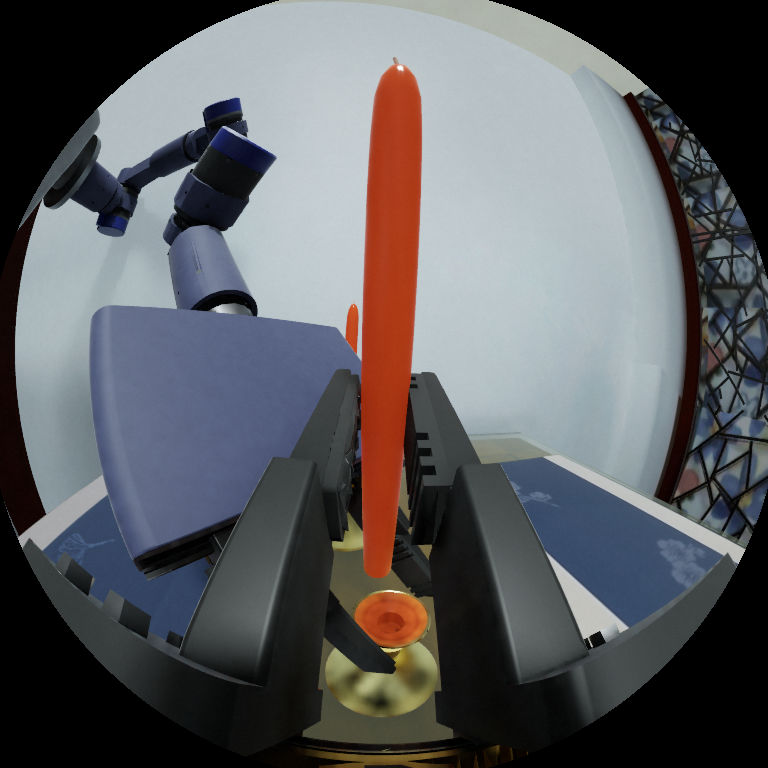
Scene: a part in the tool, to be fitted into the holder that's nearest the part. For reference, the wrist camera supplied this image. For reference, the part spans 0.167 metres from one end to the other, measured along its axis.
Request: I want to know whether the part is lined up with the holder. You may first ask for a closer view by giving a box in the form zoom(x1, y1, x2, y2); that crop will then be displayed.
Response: zoom(280, 500, 480, 700)
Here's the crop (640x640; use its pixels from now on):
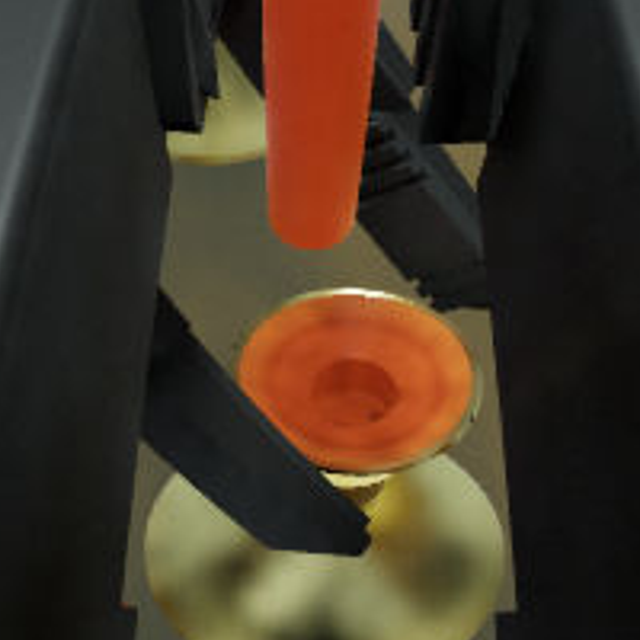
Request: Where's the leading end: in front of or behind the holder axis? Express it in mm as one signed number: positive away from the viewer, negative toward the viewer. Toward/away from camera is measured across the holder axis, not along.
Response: 12.0
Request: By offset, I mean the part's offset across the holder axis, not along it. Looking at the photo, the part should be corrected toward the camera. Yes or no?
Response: Yes
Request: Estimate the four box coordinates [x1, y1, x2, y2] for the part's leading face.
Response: [268, 181, 354, 253]
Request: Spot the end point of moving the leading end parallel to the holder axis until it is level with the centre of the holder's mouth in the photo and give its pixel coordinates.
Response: [304, 306]
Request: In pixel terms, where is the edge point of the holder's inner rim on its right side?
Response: [468, 378]
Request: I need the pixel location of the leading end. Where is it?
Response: [311, 216]
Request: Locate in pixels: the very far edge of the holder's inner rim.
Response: [362, 296]
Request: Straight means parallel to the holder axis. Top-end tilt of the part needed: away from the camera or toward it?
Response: The top end needs tilting 18° away from the camera.
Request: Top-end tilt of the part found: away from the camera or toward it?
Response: The top end is tilted 18° toward the camera.
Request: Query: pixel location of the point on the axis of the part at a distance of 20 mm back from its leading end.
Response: [315, 144]
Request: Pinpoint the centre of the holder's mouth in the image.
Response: [356, 372]
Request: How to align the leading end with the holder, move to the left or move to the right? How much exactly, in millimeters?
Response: right, 8.4 mm
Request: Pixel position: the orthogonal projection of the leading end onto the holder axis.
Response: [369, 285]
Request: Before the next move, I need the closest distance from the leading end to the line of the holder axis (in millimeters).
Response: 14.7 mm
